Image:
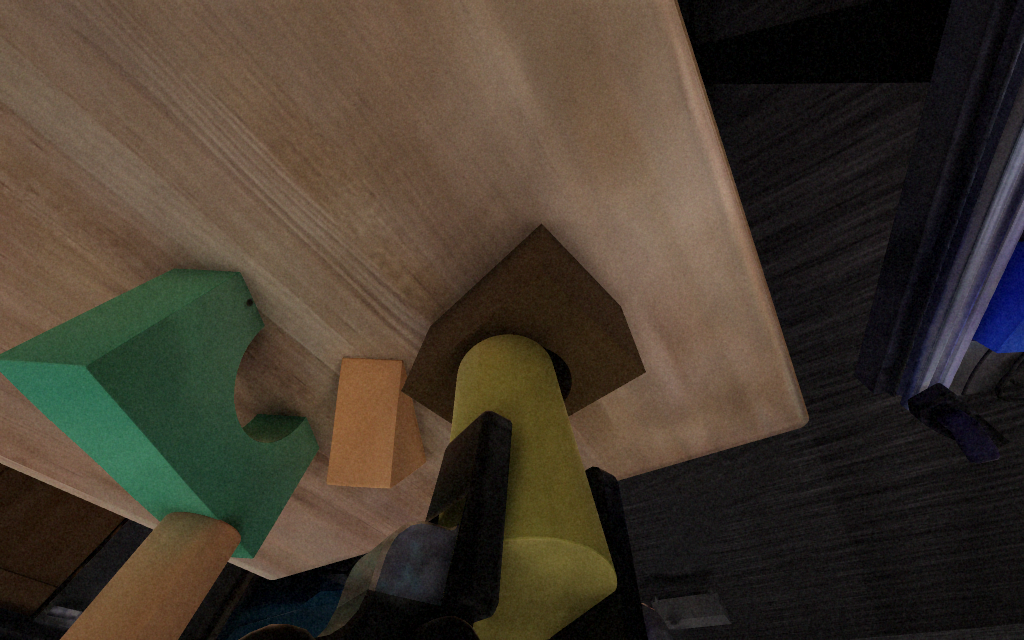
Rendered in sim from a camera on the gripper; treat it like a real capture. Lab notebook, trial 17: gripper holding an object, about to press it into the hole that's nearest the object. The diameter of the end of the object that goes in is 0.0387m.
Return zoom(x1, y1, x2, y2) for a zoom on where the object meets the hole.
zoom(230, 130, 740, 640)
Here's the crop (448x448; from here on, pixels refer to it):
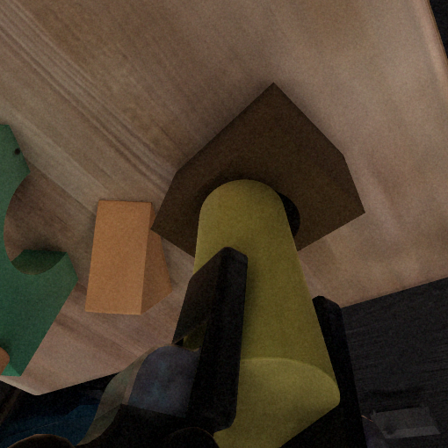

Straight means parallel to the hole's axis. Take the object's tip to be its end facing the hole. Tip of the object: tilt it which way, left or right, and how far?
7° to the right

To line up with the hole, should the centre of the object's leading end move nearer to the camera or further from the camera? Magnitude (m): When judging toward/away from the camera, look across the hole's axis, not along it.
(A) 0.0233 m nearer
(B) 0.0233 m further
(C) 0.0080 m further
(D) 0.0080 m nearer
C

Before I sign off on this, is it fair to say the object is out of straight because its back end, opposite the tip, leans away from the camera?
No
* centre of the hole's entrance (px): (256, 222)
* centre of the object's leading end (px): (242, 216)
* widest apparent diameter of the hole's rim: 86 px
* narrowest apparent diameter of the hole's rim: 63 px
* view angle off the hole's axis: 44 degrees
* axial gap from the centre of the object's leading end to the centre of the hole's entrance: 0.0053 m
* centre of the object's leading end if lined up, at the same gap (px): (256, 230)
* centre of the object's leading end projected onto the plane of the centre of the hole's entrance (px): (243, 208)
